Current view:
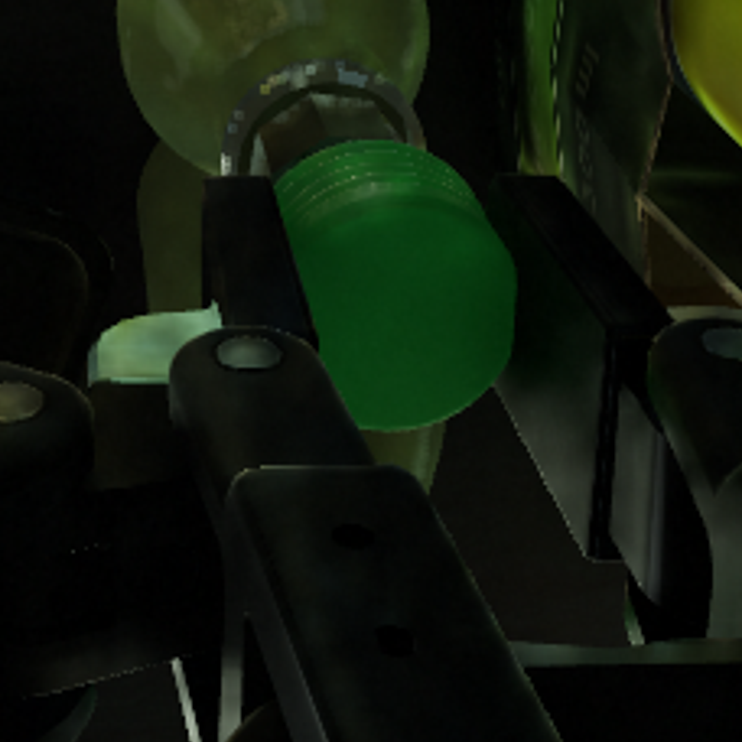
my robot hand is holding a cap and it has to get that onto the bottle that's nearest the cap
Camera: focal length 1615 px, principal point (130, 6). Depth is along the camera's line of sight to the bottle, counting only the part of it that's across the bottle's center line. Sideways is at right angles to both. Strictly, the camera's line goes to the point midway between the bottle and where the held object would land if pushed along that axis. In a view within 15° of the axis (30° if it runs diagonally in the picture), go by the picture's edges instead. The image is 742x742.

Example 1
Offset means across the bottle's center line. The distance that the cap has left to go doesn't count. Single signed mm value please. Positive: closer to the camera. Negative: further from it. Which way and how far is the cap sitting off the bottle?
1.7
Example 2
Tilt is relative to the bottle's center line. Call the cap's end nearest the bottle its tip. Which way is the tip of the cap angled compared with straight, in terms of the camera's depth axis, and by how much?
Away from the camera, 2°
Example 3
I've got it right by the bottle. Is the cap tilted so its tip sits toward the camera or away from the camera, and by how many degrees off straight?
Tip away from the camera, 2°
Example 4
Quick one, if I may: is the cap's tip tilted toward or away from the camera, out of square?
Away
